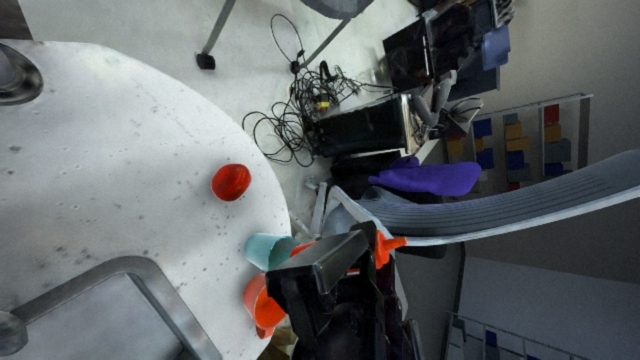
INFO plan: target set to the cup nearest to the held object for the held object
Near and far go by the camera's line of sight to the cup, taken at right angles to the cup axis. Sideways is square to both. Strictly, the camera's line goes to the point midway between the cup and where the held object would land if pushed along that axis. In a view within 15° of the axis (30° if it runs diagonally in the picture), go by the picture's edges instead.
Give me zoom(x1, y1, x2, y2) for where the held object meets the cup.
zoom(220, 150, 430, 360)
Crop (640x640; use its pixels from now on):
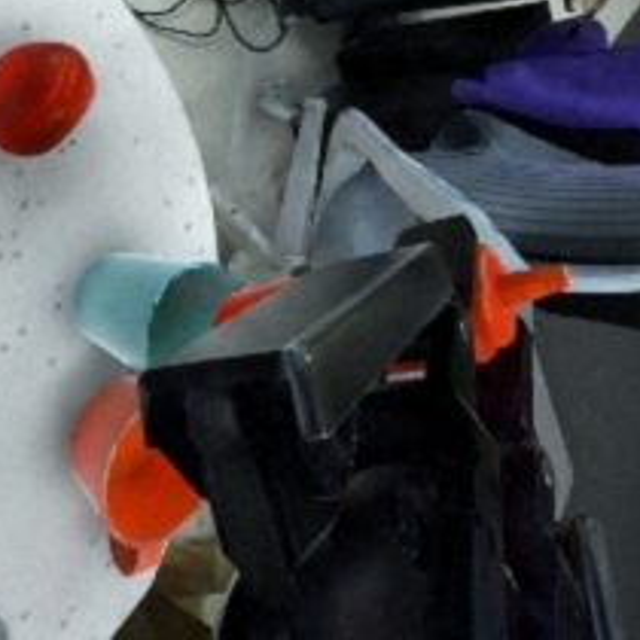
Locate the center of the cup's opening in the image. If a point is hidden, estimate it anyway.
(199, 328)
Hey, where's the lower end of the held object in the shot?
(242, 343)
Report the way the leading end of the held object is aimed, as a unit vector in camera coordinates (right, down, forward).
[-0.82, 0.30, 0.49]
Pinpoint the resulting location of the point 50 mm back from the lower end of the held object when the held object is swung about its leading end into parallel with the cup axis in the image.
(356, 382)
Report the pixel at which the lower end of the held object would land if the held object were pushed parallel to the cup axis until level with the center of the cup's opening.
(200, 328)
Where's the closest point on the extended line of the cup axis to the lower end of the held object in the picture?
(242, 343)
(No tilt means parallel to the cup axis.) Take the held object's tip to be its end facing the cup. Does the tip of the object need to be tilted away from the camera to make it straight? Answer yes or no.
yes
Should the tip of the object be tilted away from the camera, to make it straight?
Yes
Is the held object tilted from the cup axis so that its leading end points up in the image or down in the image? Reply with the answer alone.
Down
